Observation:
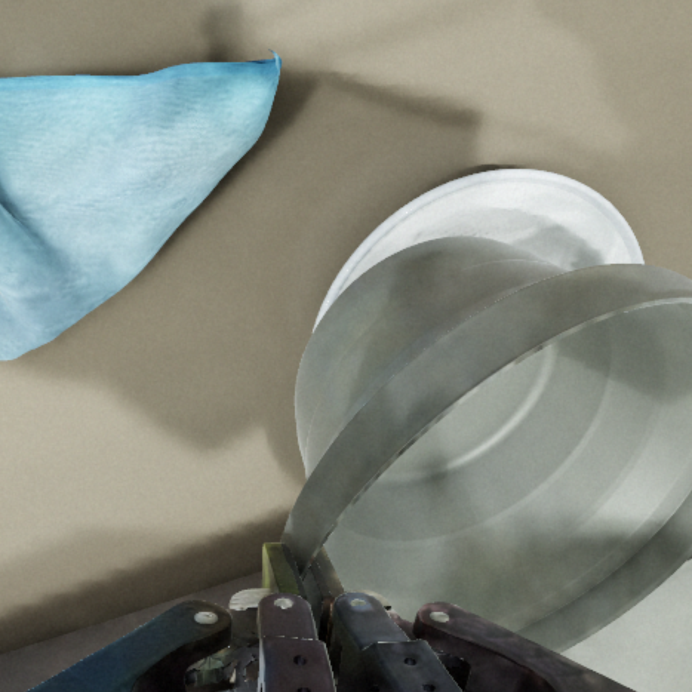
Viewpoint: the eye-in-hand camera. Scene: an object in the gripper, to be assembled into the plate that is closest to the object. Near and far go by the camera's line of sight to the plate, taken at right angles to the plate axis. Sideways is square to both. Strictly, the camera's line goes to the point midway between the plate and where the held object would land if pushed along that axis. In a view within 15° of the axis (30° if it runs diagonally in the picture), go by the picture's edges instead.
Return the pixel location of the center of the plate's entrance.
(495, 351)

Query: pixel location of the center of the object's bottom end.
(434, 371)

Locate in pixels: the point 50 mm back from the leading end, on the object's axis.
(486, 440)

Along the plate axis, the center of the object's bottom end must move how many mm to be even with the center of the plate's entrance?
13 mm

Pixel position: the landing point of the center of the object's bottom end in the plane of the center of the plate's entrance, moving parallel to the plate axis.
(425, 354)

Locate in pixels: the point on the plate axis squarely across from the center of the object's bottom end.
(506, 368)

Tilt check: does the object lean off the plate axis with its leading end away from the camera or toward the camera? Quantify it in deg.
away, 2.1 degrees

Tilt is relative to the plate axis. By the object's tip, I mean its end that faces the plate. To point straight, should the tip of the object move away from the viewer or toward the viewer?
toward
